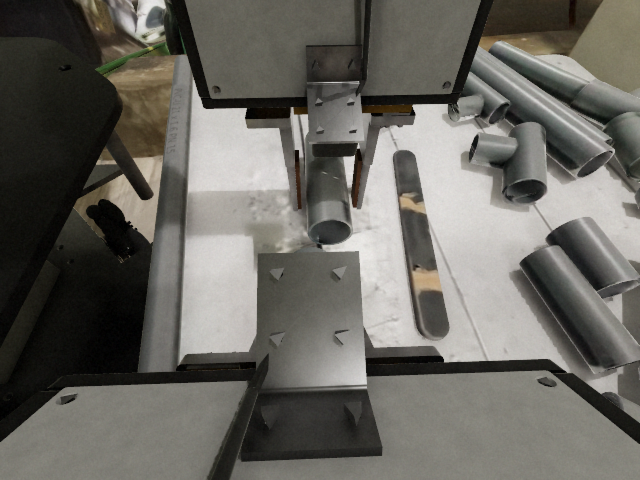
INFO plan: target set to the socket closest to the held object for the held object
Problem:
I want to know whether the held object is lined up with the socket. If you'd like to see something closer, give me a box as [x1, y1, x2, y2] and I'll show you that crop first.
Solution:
[220, 180, 350, 310]
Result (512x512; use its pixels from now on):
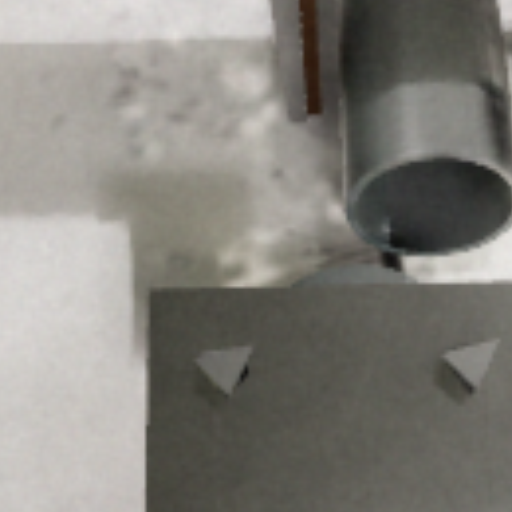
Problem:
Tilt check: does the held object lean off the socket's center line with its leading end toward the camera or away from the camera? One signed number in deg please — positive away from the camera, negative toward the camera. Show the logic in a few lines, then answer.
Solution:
If it were straight, the held object would be seen about 60° from end-on
It's seen about 55° from end-on
Its tail end leans 60 - 55 = 5° toward the camera, so its leading end points away from the camera
=> 5
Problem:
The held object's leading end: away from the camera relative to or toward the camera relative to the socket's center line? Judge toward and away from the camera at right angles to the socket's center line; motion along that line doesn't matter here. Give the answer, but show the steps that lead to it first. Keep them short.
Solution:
Leading end at [357, 314], socket at [434, 205]
Gap along the axis ≈ 27.7 mm
Pushed straight in, it lands at [352, 179]
Its miss has a component of 31.2 px toward the camera
Scale that way ≈ 3.25 px/mm
Offset = 31.2 / 3.25 = 9.6 mm
=> toward
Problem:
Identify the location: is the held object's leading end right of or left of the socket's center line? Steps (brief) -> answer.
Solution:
Leading end at [357, 314], socket at [434, 205]
Gap along the axis ≈ 27.7 mm
Pushed straight in, it lands at [352, 179]
Its miss has a component of 80.1 px left
Scale that way ≈ 5.57 px/mm
Offset = 80.1 / 5.57 = 14.4 mm
=> left
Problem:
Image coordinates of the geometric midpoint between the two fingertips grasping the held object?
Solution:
[359, 502]
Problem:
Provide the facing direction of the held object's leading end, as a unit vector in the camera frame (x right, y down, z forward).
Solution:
[-0.03, -0.78, 0.63]
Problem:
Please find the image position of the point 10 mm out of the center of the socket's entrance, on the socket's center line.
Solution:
[438, 251]
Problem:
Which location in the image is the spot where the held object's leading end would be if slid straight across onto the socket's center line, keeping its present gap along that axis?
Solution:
[444, 337]
